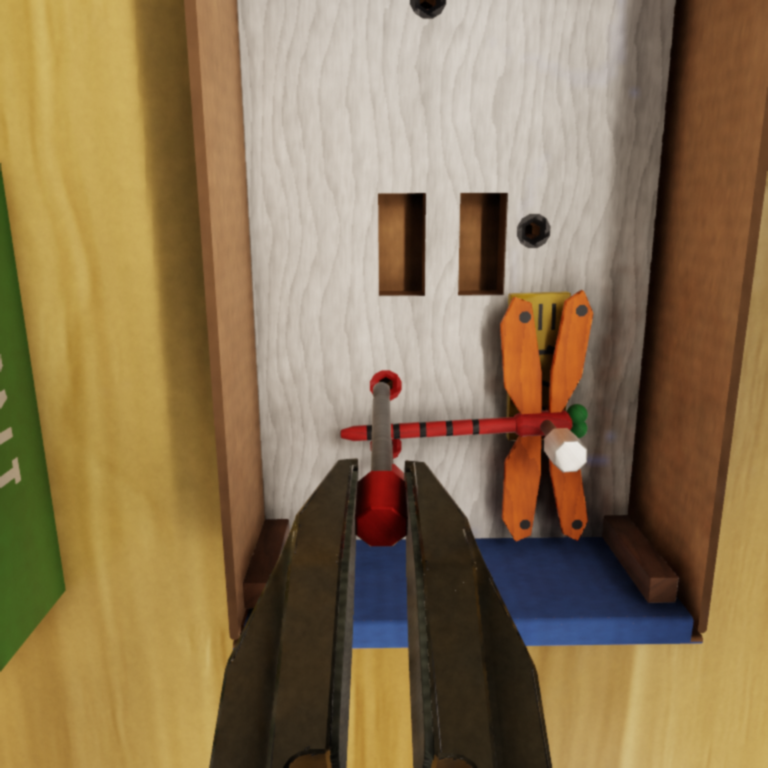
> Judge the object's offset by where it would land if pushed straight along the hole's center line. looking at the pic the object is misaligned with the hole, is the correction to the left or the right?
to the right

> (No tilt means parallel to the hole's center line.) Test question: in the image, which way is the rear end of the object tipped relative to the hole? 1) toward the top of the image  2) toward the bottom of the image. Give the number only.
2

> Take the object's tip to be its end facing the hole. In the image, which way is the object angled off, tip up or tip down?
Tip up

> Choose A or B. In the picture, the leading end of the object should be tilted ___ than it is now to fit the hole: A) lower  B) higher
A

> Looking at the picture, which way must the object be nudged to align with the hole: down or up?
Down

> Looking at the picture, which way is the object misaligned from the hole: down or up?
Up
